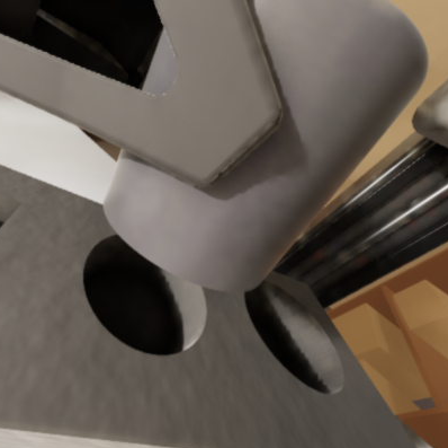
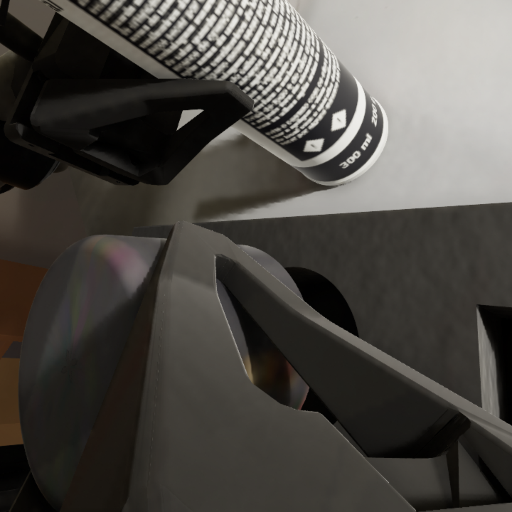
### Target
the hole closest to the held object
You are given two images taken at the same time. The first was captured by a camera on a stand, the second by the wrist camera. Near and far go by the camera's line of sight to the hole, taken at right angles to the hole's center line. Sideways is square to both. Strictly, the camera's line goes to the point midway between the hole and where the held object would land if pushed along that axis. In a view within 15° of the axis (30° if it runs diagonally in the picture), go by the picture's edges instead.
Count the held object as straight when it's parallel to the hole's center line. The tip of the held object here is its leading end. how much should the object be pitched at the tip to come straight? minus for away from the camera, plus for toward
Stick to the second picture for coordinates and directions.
+2.4°
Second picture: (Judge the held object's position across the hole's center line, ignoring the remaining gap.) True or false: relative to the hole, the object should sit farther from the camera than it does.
True
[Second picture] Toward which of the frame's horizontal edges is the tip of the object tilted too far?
Toward the top edge
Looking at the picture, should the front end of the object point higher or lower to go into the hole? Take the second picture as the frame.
lower
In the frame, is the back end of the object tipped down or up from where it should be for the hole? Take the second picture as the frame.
down
